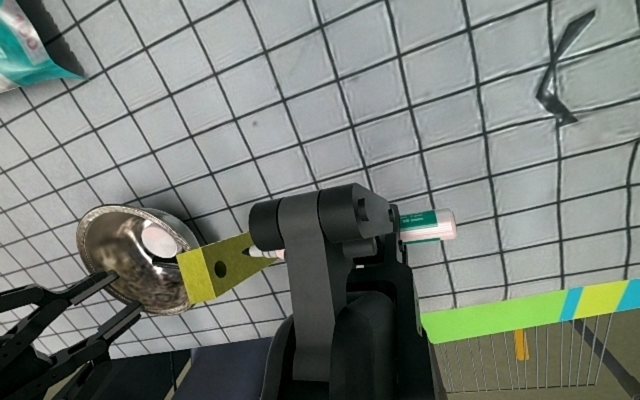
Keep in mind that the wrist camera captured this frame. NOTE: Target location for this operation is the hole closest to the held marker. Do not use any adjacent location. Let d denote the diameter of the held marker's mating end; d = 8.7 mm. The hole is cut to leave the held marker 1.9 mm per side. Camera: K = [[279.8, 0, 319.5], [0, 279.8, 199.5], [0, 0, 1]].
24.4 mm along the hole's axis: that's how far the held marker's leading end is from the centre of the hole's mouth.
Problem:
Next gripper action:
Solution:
Swing the held marker's rear end 7° up in the image, pivoting on its leading end. Shift the held marker 0.7 cm down in the image and 0.5 cm farther from the camera. Then push it straight in.
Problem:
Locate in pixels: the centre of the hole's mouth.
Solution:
(220, 269)
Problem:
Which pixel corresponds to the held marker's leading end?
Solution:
(242, 252)
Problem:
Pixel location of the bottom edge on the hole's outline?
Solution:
(222, 277)
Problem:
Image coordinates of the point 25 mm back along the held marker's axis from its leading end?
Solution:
(274, 248)
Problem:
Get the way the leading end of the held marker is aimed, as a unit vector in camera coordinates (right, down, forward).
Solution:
[-0.93, 0.18, 0.33]
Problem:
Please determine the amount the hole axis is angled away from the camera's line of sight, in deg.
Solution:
50
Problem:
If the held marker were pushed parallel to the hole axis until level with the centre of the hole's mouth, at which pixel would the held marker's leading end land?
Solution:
(213, 260)
